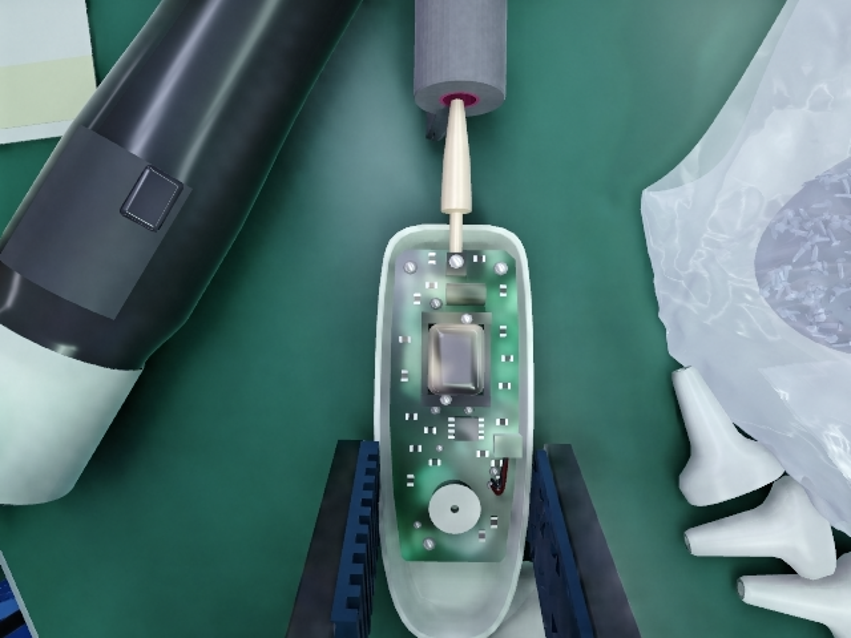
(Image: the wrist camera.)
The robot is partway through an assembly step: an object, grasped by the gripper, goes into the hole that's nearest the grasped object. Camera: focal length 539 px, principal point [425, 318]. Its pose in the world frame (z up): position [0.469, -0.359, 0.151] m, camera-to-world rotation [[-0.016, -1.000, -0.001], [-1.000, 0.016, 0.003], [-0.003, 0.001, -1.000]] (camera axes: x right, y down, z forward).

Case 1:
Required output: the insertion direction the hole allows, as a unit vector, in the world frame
[1.00, -0.03, 0.00]
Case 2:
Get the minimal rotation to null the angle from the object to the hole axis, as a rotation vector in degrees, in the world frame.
[0, -1, 0]
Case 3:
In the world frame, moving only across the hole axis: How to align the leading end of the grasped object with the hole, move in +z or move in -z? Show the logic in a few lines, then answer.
Move right ≈ 0.5 mm, along [-0.03, -1.00, 0.05]
Move away from the camera ≈ 2.3 mm, along [0.00, -0.05, -1.00]
z: 0.5 × 0.05 + 2.3 × -1.0 = -2.3 mm
So: -z
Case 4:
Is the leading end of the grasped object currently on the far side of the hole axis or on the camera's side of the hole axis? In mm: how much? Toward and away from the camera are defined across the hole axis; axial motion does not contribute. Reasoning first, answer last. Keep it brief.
Leading end at [457, 101], hole at [459, 100]
Gap along the axis ≈ 1.3 mm
Pushed straight in, it lands at [457, 95]
Its miss has a component of 4.2 px towards the camera
Scale that way ≈ 1.82 px/mm
Offset = 4.2 / 1.82 = 2.3 mm
So: 2.3 mm to the camera's side
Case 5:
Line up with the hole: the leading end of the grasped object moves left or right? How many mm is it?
0.5 mm right
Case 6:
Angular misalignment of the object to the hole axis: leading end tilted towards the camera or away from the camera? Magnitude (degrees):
1° away
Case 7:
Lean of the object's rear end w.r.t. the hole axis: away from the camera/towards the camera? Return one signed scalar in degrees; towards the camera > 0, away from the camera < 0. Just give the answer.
1
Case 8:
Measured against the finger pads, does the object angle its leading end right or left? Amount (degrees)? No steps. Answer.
0°
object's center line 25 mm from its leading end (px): [456, 213]
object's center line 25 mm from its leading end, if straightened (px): [455, 213]
